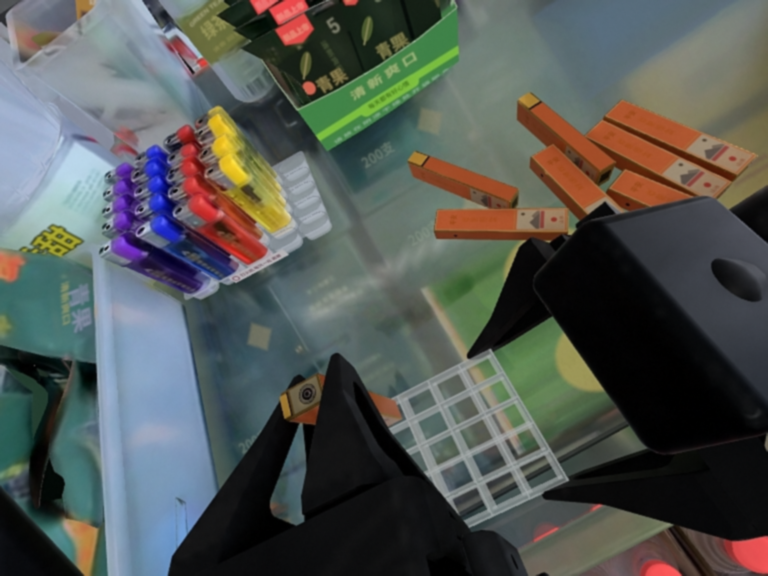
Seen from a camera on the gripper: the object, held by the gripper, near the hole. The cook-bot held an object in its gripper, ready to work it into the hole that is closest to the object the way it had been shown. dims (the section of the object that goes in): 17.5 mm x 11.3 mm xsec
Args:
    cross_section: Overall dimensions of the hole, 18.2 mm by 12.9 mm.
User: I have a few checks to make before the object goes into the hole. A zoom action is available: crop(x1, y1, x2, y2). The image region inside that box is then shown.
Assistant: crop(330, 380, 430, 480)
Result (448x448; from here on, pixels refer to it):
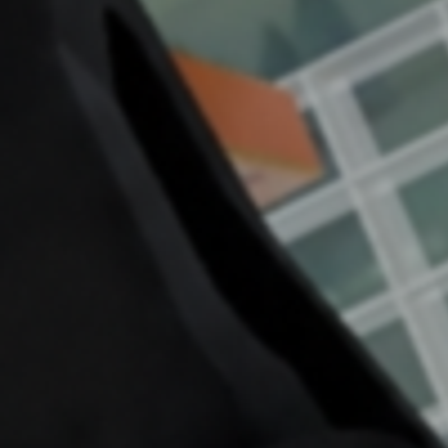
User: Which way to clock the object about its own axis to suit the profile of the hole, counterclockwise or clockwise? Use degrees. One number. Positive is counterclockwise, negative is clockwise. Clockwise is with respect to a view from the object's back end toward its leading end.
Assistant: 2
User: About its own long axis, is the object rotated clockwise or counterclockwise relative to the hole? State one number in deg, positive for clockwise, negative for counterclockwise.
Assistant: 2
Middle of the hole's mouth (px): (255, 160)
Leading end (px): (248, 162)
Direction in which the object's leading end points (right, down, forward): [0.38, 0.39, 0.84]
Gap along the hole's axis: 1 mm
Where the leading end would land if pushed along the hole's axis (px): (252, 163)
